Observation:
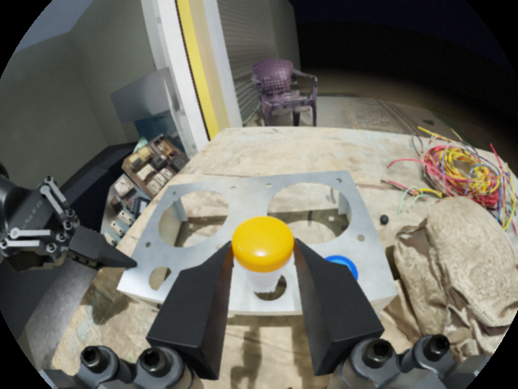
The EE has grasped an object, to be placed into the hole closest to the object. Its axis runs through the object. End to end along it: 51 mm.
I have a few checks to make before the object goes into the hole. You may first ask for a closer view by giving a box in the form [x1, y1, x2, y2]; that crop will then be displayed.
[200, 210, 320, 330]
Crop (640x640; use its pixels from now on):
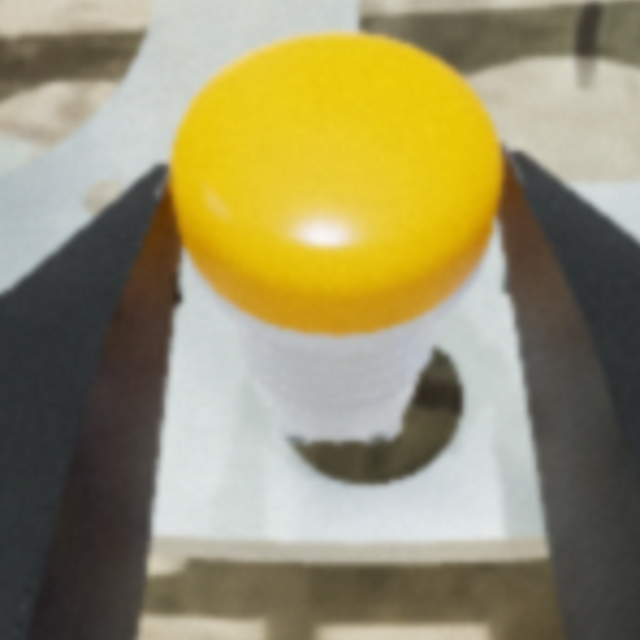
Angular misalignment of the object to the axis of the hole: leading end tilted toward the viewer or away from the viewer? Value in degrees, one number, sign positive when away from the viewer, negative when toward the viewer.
-1
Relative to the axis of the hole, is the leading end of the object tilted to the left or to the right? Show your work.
Leading end at (336, 403)
50 mm back along its center line: (336, 127)
If it were straight, that would be at (254, 155)
The difference has a component of 86.2 px to the right
At about 12.81 px/mm, that's 86.2 / 12.81 = 6.7 mm
Its top leans asin(6.7 / 50) = 8° that way, so its leading end points to the left
=> left
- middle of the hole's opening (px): (371, 401)
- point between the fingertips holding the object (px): (335, 169)
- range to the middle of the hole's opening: 12.7 cm
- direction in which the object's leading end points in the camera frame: [0.02, 0.79, 0.61]
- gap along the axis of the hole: 2.2 mm
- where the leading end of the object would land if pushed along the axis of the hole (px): (338, 410)
